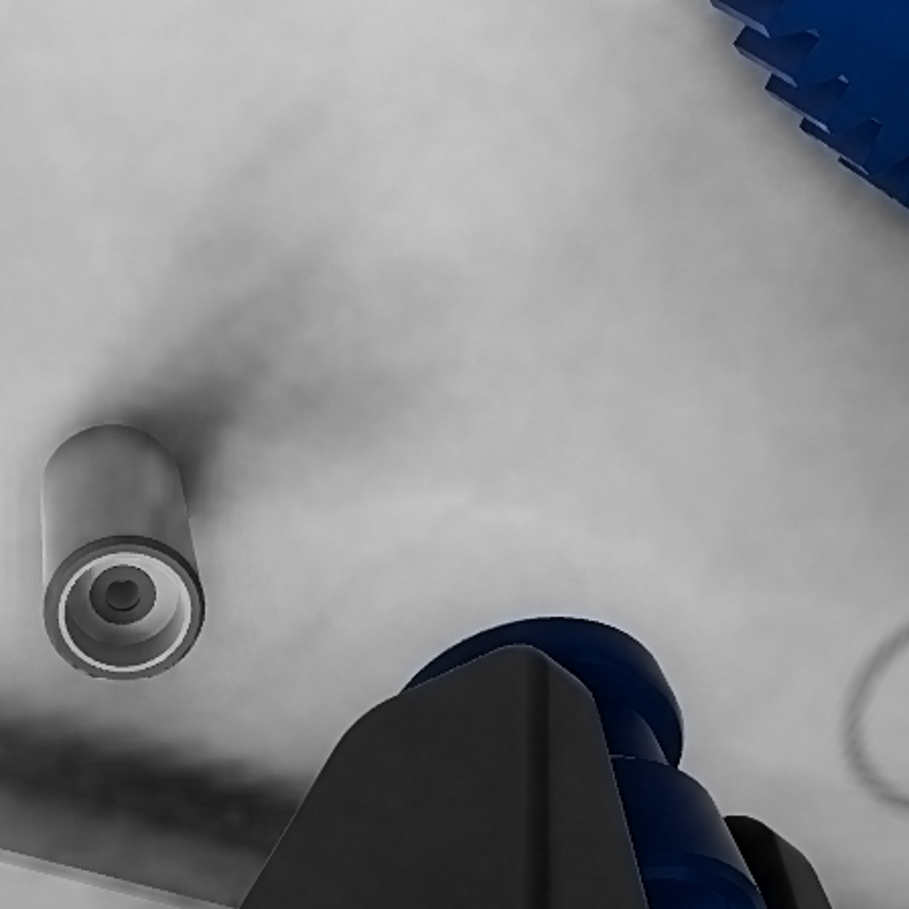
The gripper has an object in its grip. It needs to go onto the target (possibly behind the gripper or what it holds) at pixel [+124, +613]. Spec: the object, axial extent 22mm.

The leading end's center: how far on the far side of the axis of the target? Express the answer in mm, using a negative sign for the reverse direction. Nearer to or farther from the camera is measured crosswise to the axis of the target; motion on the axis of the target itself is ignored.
5.5
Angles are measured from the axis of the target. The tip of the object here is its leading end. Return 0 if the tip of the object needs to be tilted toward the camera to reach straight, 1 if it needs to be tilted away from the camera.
1
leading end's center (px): (519, 727)
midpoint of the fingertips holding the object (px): (549, 770)
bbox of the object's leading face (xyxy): [371, 609, 664, 836]
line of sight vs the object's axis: 46.7 degrees
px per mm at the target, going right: 19.3
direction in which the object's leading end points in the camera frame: [-0.21, -0.59, 0.78]
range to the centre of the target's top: 11.1 cm
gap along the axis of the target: 12.6 mm
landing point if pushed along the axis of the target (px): (467, 613)
